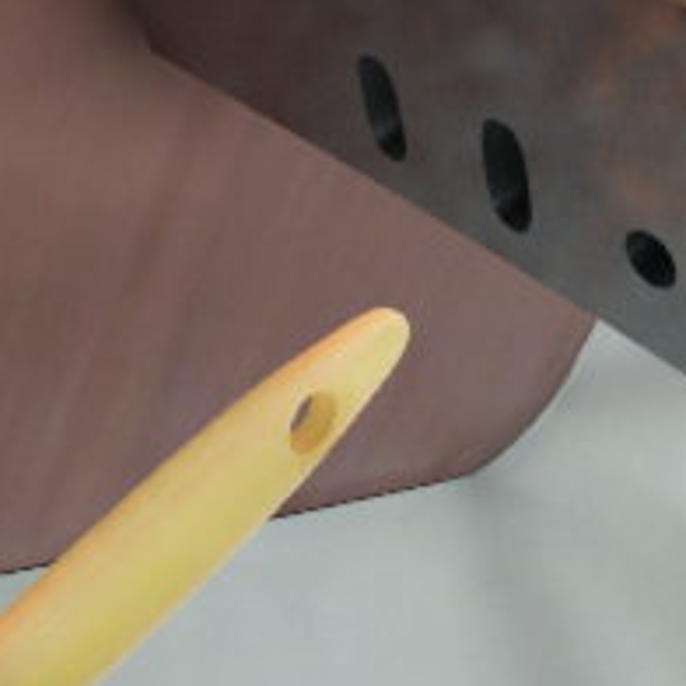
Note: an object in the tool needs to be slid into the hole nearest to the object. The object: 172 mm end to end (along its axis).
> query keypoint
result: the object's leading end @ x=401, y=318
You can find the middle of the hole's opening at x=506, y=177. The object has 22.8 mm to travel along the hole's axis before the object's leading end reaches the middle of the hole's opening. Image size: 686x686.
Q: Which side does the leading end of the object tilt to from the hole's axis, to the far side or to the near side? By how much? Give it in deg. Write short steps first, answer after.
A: If it were straight, the object would be seen about 66° from end-on
It's seen about 63° from end-on
Its back end leans 66 - 63 = 3° to the near side, so its leading end points to the far side
So: far side, 3 deg
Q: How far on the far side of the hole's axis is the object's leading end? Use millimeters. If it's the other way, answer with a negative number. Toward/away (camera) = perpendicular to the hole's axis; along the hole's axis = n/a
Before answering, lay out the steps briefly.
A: Leading end at x=401, y=318, hole at x=506, y=177
Gap along the axis ≈ 22.8 mm
Pushed straight in, it lands at x=536, y=217
Its miss has a component of 0.8 px to the near side
Scale that way ≈ 4.22 px/mm
Offset = 0.8 / 4.22 = 0.2 mm
So: -0.2
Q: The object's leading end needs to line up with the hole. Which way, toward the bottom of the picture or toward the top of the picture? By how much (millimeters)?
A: up, 6.2 mm
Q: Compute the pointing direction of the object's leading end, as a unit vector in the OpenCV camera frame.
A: [0.71, -0.63, 0.30]
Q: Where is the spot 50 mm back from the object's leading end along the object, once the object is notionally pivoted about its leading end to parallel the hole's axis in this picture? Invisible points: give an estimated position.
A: x=45, y=576
